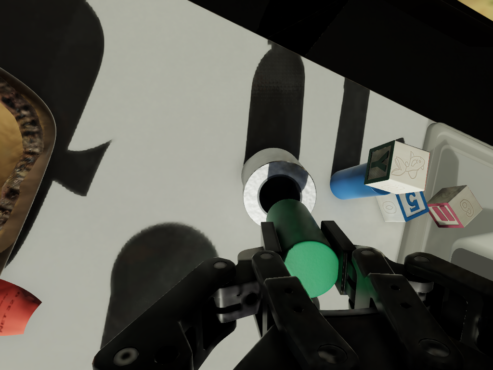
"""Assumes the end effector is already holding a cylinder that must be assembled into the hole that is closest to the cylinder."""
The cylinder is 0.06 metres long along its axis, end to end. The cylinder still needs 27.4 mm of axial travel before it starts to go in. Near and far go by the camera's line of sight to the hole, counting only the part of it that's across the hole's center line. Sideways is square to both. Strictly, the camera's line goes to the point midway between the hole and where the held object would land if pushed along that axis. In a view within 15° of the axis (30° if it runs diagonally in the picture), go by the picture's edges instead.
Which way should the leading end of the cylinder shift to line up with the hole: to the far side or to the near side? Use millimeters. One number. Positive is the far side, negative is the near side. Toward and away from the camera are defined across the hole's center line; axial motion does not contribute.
-7.4
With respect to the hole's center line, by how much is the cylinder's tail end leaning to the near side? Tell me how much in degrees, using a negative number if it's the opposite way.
1
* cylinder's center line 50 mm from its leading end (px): (303, 257)
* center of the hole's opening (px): (279, 197)
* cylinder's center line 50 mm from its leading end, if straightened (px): (302, 259)
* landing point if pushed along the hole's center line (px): (283, 206)
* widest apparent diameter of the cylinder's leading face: 45 px
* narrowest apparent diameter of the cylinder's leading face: 43 px
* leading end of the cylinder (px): (288, 220)
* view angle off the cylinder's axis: 22°
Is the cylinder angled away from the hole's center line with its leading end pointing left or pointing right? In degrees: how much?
left, 1°
